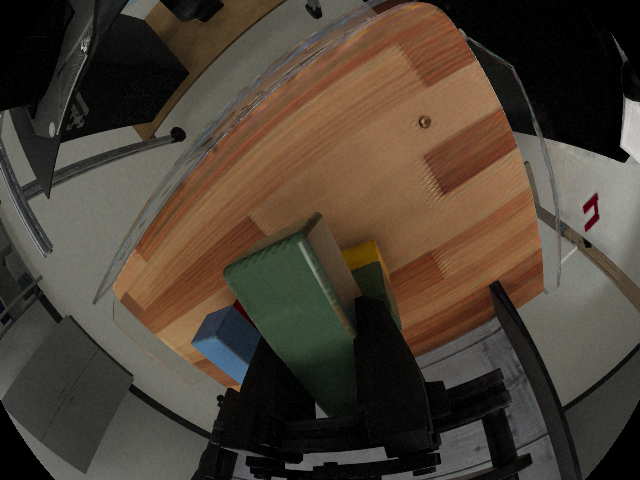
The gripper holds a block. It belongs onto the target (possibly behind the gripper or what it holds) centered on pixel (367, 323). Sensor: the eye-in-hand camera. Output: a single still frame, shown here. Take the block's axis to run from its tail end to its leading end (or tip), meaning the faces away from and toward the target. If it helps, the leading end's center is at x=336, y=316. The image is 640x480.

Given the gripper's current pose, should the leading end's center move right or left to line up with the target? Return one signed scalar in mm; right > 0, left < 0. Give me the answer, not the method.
14.5
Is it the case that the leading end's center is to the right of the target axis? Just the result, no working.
No
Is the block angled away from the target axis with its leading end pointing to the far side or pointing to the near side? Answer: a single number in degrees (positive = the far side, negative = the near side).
11
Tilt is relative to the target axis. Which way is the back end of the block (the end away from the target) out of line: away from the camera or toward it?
Toward it
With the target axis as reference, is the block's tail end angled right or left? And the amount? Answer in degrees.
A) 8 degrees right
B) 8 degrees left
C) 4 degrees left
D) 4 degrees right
C
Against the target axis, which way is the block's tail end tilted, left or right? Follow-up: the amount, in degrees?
Left, 4 degrees
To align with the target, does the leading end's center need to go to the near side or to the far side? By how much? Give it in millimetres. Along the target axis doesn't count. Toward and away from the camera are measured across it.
Far side, 14.4 mm
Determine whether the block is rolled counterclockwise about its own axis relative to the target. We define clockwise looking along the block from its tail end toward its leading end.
No
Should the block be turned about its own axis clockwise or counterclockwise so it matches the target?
Counterclockwise
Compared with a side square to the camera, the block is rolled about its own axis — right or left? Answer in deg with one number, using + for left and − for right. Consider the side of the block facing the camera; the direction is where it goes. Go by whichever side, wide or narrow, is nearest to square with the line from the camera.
35
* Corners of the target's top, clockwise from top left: x=326, y=314, x=384, y=292, x=405, y=329, x=354, y=347
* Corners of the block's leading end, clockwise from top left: x=255, y=241, x=320, y=209, x=400, y=370, x=345, y=384
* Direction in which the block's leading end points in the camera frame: [0.17, -0.30, 0.94]
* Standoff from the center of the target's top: 8.6 mm
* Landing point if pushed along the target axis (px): x=336, y=303
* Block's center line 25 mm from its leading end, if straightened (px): x=333, y=365
